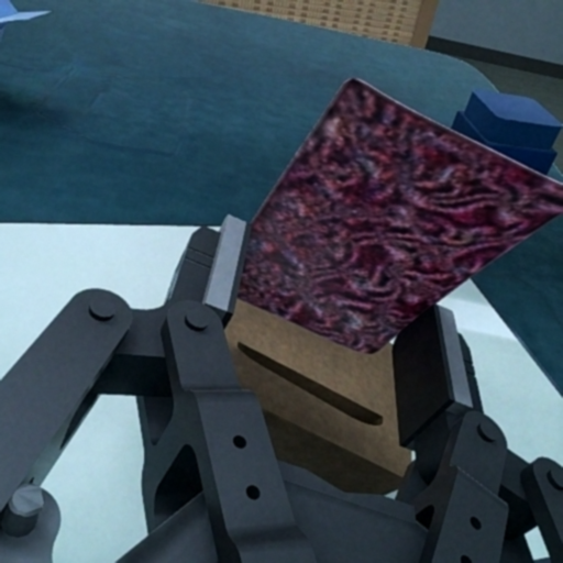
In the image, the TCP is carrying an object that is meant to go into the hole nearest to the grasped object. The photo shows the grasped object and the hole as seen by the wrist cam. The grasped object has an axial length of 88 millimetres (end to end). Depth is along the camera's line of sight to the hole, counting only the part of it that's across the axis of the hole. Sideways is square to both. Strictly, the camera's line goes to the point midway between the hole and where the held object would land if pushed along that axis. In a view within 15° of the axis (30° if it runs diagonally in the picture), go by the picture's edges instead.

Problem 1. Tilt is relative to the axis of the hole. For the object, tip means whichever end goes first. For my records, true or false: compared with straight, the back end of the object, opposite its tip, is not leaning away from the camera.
True

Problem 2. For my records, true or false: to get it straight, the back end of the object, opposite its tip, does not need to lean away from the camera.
False

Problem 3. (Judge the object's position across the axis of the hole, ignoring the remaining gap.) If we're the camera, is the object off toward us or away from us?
toward us

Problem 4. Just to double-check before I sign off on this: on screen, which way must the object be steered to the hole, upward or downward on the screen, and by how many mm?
Downward, 20 mm
